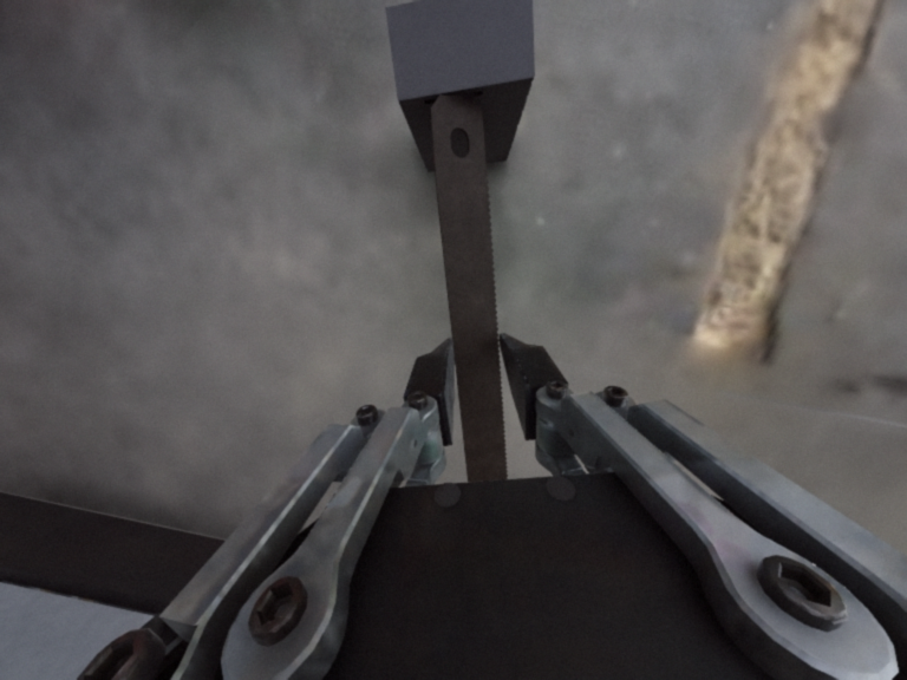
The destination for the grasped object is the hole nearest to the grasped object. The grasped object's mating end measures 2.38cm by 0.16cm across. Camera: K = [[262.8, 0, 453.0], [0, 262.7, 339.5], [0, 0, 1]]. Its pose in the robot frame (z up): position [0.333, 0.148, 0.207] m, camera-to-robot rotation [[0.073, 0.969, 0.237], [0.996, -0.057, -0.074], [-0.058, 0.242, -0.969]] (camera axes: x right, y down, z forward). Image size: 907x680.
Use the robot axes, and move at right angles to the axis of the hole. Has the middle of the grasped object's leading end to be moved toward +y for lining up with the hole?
No
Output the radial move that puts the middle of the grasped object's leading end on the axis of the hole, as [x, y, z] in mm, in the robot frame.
[0.0, -0.9, -0.4]
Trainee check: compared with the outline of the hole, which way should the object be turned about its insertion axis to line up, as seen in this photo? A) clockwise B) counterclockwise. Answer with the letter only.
B
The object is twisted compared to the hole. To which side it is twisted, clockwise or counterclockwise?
Clockwise
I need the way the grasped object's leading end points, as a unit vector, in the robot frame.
[-1.00, -0.03, 0.00]
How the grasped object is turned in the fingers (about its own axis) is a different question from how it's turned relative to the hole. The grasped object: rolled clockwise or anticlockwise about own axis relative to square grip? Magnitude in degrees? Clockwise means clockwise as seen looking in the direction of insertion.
21 degrees clockwise
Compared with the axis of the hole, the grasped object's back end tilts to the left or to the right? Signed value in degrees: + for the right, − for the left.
0
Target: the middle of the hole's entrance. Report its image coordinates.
[453, 97]
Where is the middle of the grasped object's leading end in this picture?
[455, 97]
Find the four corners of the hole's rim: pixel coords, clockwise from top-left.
[423, 100], [482, 90], [482, 94], [424, 104]
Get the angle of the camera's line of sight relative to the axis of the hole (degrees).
61
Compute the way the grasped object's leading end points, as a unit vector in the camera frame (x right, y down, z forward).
[-0.10, -0.97, -0.24]
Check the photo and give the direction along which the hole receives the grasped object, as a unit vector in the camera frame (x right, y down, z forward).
[-0.11, -0.97, -0.23]
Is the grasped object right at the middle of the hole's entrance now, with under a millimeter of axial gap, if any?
Yes
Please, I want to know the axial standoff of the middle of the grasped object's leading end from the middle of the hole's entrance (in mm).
0.3
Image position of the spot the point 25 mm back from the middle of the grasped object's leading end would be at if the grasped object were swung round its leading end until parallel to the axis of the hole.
[461, 164]
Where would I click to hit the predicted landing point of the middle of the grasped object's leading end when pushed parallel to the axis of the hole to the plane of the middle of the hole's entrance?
[455, 96]
